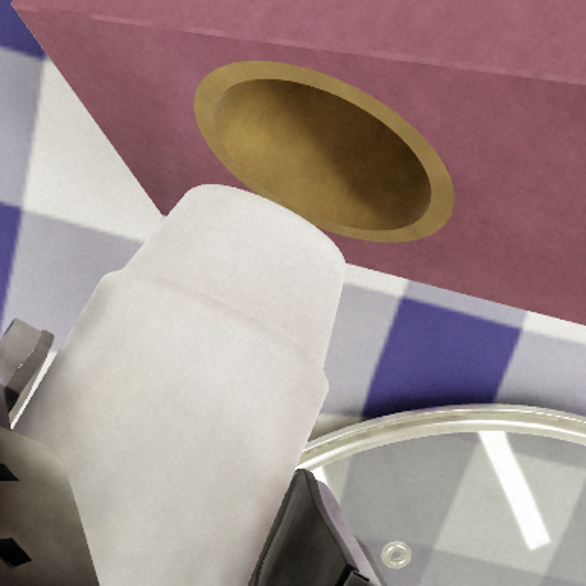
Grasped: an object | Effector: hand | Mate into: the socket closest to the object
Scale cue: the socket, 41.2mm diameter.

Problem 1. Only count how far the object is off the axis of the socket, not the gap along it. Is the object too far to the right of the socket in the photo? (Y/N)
N
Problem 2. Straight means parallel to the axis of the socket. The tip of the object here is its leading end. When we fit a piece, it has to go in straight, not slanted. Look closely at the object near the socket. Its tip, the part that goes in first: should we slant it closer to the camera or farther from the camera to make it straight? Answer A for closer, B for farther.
B
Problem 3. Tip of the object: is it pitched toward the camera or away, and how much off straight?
Toward, 7.9°
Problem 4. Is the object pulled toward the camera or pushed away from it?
pulled
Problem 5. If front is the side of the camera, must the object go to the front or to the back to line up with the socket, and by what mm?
To the back, 3.3 mm.
